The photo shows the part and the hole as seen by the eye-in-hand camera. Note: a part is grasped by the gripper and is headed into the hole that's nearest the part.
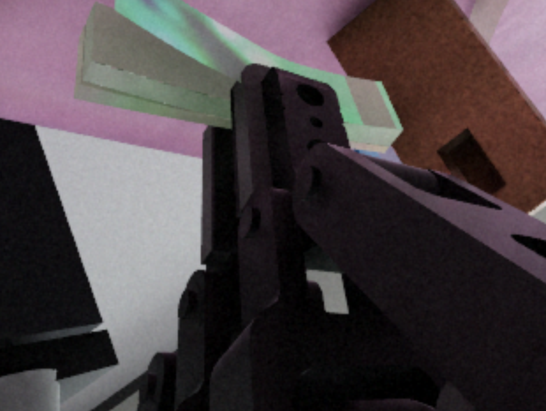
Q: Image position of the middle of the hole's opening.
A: x=470, y=167
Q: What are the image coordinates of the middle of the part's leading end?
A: x=382, y=116
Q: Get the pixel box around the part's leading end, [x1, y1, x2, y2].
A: [363, 81, 403, 153]
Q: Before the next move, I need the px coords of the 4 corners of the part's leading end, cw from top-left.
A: x=381, y=81, x=403, y=129, x=383, y=153, x=363, y=104
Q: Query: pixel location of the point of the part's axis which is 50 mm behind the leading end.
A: x=211, y=75
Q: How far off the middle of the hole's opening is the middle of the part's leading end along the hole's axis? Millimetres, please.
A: 36.0 mm
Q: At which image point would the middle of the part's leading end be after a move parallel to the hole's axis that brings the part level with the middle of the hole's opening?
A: x=425, y=127
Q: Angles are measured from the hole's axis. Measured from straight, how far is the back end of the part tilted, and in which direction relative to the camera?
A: 28°, away from the camera
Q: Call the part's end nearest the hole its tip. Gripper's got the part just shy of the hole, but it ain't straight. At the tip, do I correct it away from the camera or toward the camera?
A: Away
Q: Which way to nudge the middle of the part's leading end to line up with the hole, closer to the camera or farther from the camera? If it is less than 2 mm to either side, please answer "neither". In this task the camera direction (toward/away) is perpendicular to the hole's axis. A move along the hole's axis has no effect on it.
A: Closer
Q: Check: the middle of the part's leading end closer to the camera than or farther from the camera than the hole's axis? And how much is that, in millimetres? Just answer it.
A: Farther, 17.5 mm
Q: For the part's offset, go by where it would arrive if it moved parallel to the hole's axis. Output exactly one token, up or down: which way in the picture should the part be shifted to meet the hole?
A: down
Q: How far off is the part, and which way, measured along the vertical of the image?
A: 10.4 mm toward the top
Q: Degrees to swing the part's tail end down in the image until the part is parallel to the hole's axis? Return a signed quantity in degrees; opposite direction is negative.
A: 2
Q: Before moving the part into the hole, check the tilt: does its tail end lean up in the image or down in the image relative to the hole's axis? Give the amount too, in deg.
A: Up, 2°
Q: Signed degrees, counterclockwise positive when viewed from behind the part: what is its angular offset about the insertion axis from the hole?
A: +3
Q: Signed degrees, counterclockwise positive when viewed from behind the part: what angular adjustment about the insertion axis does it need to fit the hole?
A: -3
